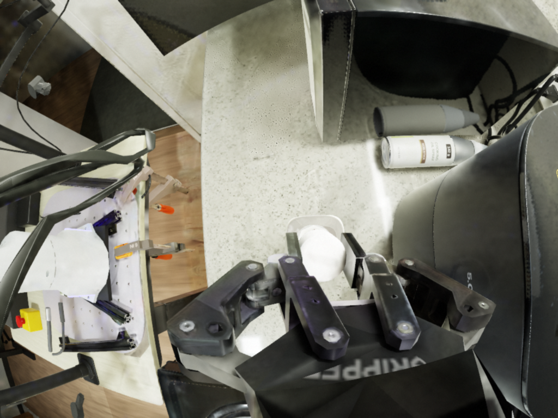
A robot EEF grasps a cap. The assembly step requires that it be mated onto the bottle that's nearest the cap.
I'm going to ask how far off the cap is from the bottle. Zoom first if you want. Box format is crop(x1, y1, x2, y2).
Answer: crop(290, 210, 390, 310)
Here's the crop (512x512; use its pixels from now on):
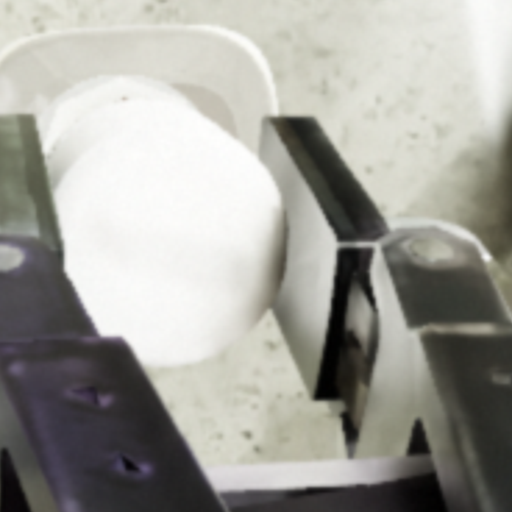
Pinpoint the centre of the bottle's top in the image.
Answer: [124, 165]
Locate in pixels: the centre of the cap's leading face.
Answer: [143, 212]
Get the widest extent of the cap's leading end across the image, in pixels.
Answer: 225
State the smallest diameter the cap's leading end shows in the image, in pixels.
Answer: 222
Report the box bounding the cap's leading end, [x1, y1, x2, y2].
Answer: [29, 98, 253, 322]
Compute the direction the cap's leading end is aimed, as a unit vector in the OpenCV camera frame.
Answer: [0.01, -0.01, 1.00]
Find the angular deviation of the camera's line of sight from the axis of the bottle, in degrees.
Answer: 2
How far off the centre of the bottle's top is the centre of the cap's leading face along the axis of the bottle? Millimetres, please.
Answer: Can't tell exactly from nearly end-on: roughly 2 to 22 mm. A look from the side would help.
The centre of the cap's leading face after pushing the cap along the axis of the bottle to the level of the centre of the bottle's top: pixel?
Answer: [143, 211]
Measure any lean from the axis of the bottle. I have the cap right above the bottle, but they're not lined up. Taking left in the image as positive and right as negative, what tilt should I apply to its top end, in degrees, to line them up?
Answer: 8°
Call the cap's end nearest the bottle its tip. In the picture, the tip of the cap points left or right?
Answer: left
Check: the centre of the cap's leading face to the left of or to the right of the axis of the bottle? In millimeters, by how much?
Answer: 2.8 mm right
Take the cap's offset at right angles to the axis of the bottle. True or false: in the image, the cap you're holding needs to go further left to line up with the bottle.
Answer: True
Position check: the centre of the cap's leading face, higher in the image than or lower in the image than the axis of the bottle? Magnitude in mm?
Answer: 6.9 mm lower
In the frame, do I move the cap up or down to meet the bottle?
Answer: up
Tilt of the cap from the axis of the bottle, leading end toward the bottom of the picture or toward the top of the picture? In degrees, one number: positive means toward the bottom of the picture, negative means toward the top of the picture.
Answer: -10
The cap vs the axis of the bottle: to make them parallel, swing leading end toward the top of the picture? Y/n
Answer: No
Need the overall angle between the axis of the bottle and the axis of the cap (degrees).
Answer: 13
